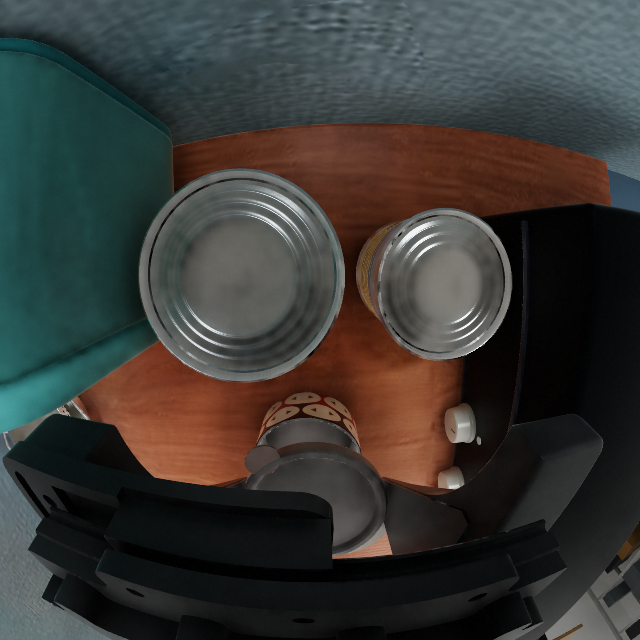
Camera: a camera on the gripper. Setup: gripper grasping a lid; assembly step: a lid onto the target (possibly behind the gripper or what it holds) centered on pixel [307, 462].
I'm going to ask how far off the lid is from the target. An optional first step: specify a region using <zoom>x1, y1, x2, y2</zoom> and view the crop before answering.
<zoom>190, 380, 410, 600</zoom>
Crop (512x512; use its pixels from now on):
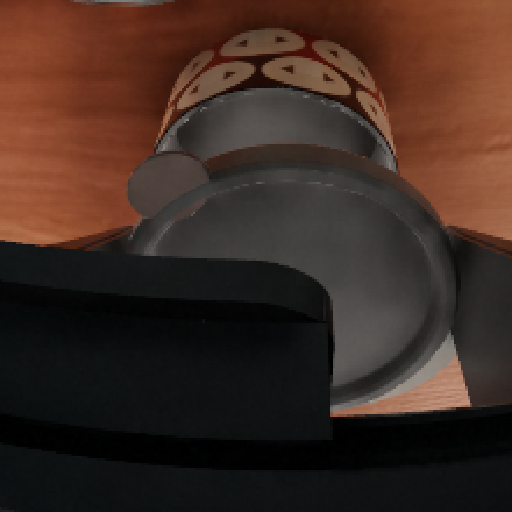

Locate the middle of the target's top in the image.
(273, 191)

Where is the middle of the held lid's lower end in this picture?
(290, 281)

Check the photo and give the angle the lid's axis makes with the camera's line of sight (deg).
36.9°

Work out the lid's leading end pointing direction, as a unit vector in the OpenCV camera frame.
[0.00, -0.06, 1.00]

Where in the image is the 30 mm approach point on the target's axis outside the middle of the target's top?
(270, 275)

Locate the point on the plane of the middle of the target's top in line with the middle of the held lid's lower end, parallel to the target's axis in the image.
(291, 176)

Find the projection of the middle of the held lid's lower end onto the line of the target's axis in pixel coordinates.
(269, 296)

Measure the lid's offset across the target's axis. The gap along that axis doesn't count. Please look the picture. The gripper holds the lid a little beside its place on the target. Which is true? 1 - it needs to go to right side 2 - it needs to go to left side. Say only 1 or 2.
2

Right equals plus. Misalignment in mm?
4 mm

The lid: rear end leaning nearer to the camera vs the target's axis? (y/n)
yes

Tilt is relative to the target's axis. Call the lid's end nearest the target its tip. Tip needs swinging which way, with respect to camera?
Toward the camera.

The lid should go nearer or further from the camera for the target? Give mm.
Further, 5 mm.

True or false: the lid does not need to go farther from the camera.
False

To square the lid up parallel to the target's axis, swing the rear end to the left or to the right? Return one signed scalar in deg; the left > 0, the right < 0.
-0.5
